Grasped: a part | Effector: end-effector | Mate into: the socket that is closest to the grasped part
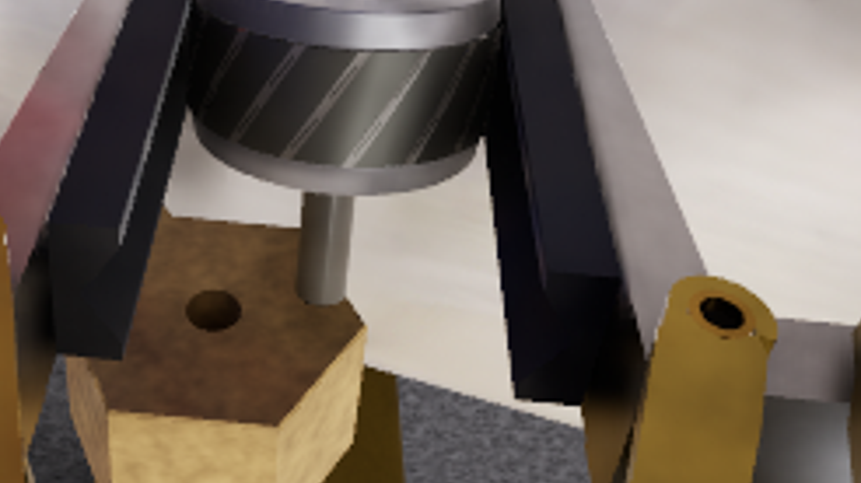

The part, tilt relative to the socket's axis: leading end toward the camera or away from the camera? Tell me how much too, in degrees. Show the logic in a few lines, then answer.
Leading end at x=319, y=294
30 mm back along its center line: x=335, y=122
If it were straight, that would be at x=334, y=147
The difference has a component of 30.3 px away from the camera
At about 4.18 px/mm, that's 30.3 / 4.18 = 7.2 mm
Its rear end leans asin(7.2 / 30) = 14° that way, so its leading end points toward the camera
Final answer: 14 deg toward
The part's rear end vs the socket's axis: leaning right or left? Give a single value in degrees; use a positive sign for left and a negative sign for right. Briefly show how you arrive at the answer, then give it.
Leading end at x=319, y=294
30 mm back along its center line: x=335, y=122
If it were straight, that would be at x=334, y=147
The difference has a component of 2.4 px right
At about 6.78 px/mm, that's 2.4 / 6.78 = 0.4 mm
Its rear end leans asin(0.4 / 30) = 1° that way, so its leading end points left
Final answer: -1
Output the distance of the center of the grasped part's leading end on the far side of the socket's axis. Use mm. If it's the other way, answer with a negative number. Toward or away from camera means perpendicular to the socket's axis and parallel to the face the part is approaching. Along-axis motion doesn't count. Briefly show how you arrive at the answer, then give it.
Leading end at x=319, y=294, socket at x=213, y=310
Gap along the axis ≈ 3.8 mm
Pushed straight in, it lands at x=318, y=311
Its miss has a component of 4.5 px away from the camera
Scale that way ≈ 4.66 px/mm
Offset = 4.5 / 4.66 = 1.0 mm
Final answer: 1.0
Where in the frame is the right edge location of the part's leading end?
x=345, y=296
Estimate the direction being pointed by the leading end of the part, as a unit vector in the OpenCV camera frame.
[-0.07, 0.94, 0.34]
